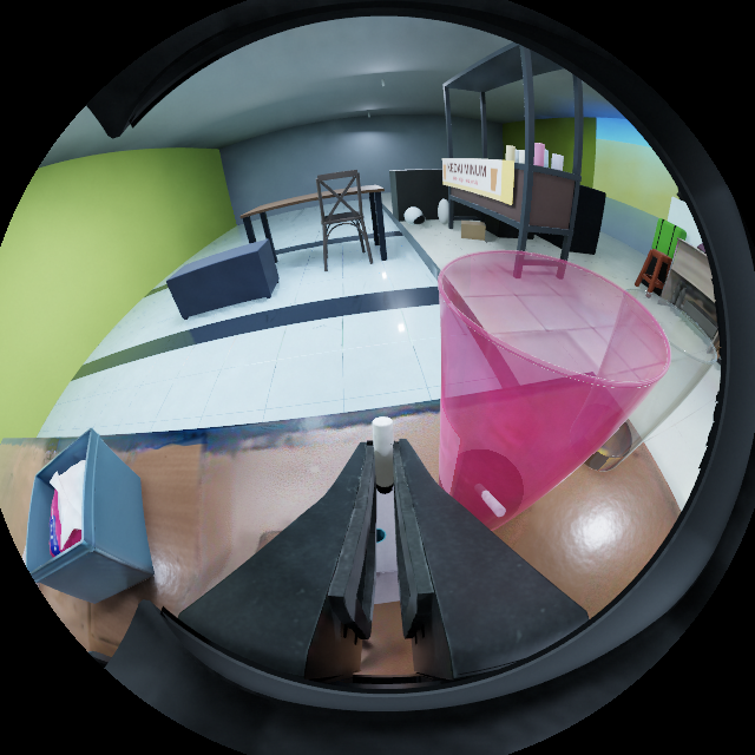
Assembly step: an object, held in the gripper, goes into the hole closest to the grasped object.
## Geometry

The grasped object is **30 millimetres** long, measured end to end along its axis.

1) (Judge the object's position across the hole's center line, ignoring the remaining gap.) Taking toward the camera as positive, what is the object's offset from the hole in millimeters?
6 mm
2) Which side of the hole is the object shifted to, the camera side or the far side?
The camera side, 6 mm.
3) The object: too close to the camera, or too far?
Too close
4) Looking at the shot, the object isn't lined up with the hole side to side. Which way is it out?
Right
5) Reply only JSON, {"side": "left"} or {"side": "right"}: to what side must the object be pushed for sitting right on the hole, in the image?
{"side": "left"}
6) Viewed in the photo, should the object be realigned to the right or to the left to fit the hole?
Left
